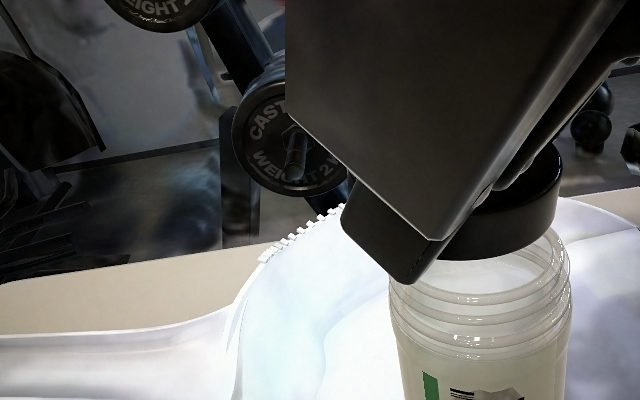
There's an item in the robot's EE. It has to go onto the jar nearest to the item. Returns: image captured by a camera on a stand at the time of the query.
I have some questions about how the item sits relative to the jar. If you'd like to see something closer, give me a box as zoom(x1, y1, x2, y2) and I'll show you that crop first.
zoom(250, 30, 620, 400)
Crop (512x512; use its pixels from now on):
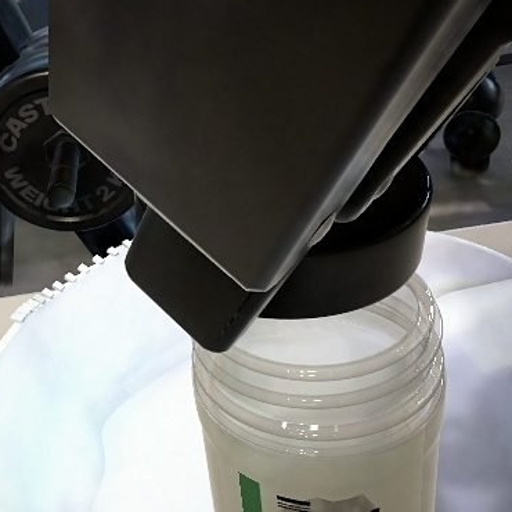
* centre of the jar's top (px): (309, 296)
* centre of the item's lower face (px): (273, 232)
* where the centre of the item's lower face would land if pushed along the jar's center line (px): (277, 291)
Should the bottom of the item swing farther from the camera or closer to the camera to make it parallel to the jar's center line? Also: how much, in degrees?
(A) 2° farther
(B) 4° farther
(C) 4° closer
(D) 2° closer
D
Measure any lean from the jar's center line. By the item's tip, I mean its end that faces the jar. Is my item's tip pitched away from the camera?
Yes.
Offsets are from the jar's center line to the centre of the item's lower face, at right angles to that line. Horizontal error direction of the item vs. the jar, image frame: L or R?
L
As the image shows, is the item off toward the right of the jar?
No
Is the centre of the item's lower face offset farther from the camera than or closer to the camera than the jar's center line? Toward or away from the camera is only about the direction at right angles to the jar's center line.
farther
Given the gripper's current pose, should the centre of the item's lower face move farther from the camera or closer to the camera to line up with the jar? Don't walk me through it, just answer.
closer
